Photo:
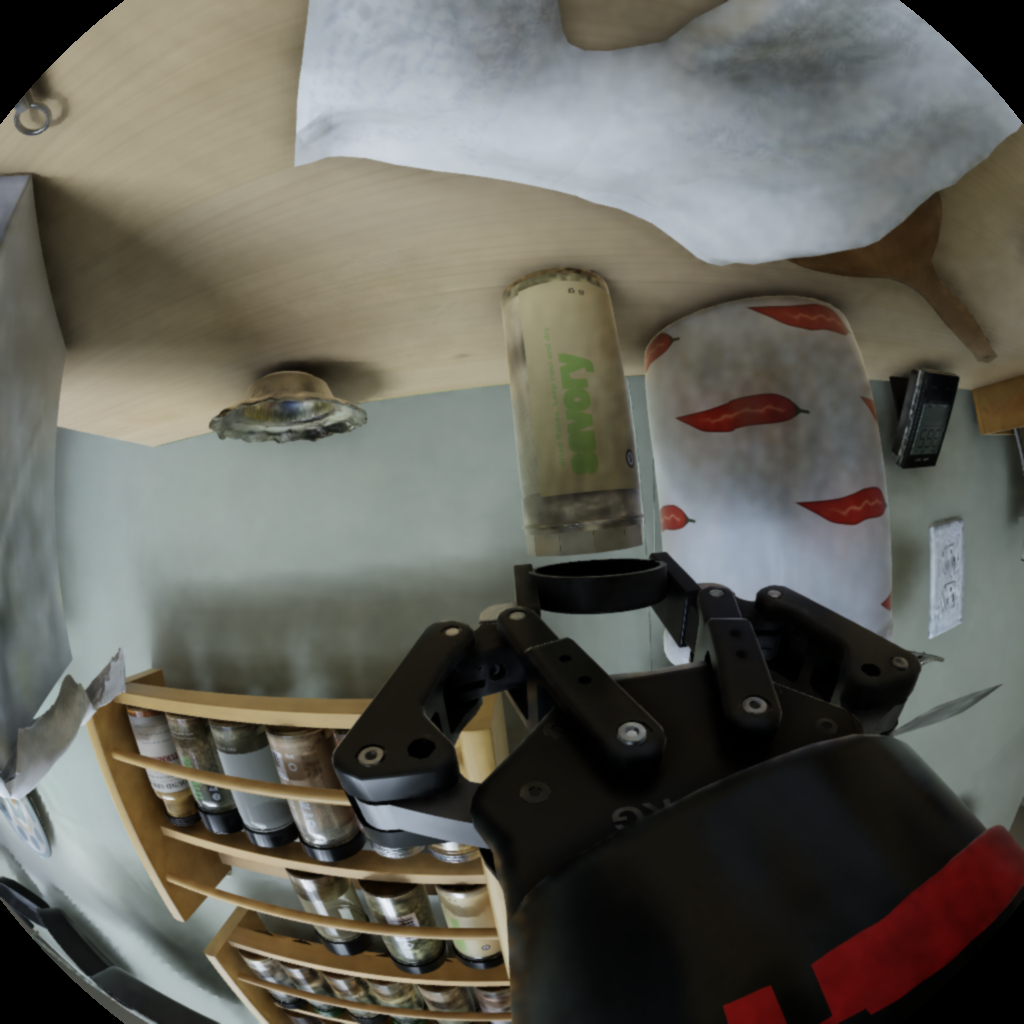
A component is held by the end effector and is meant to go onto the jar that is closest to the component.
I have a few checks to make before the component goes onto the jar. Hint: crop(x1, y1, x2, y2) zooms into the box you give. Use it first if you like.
crop(450, 470, 680, 700)
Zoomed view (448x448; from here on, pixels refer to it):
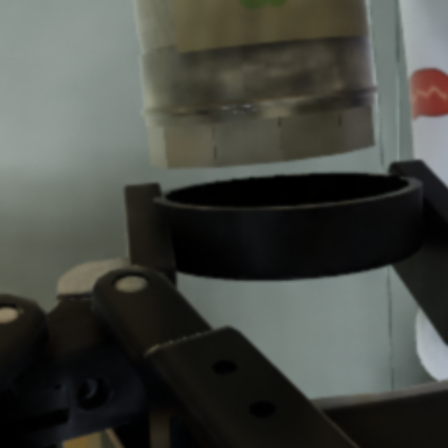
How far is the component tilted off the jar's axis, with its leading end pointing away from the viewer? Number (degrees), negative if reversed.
0
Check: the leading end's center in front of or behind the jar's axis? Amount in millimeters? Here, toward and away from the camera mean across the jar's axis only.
Can't tell exactly from this view: probably between 17.0 mm in front and 3.0 mm behind. A closer look or another angle would help.
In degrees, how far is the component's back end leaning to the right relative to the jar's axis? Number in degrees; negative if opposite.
-2
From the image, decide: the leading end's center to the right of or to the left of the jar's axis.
Right
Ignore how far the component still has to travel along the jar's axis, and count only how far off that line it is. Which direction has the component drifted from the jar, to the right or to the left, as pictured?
It has drifted to the right.
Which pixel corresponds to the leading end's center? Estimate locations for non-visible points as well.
(287, 188)
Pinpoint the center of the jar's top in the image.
(264, 153)
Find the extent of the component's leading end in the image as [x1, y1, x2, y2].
[152, 172, 421, 210]
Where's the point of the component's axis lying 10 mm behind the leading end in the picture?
(289, 241)
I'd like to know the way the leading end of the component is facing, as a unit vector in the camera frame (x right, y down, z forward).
[-0.06, -1.00, 0.01]
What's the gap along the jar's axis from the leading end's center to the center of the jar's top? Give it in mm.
6.3 mm
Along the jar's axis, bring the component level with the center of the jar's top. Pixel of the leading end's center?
(284, 154)
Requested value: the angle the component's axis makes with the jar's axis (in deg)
2
